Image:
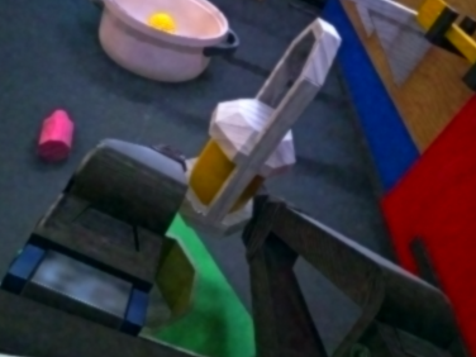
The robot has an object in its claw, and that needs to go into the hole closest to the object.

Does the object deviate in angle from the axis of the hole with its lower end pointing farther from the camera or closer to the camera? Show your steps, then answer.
If it were straight, the object would be seen about 44° from end-on
It's seen about 50° from end-on
Its upper end leans 50 - 44 = 6° farther from the camera, so its lower end points closer to the camera
Final answer: Closer

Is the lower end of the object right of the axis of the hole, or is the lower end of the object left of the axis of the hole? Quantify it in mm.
7.6 mm right

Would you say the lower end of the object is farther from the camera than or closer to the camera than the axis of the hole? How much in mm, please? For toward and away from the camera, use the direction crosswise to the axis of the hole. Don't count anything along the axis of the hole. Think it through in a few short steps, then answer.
Lower end at (207, 201), hole at (147, 273)
Gap along the axis ≈ 29.9 mm
Pushed straight in, it lands at (182, 248)
Its miss has a component of 38.4 px farther from the camera
Scale that way ≈ 2.33 px/mm
Offset = 38.4 / 2.33 = 16.5 mm
Final answer: 16.5 mm farther

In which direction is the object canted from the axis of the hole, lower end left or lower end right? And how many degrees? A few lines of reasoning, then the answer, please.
Lower end at (207, 201)
50 mm back along its center line: (278, 100)
If it were straight, that would be at (263, 98)
The difference has a component of 15.2 px right
At about 3.17 px/mm, that's 15.2 / 3.17 = 4.8 mm
Its upper end leans asin(4.8 / 50) = 6° that way, so its lower end points left
Final answer: 6° left

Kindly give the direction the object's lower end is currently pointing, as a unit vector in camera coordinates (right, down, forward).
[-0.49, 0.78, 0.40]

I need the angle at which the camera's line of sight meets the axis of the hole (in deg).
33

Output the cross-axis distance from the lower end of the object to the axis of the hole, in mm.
18.1
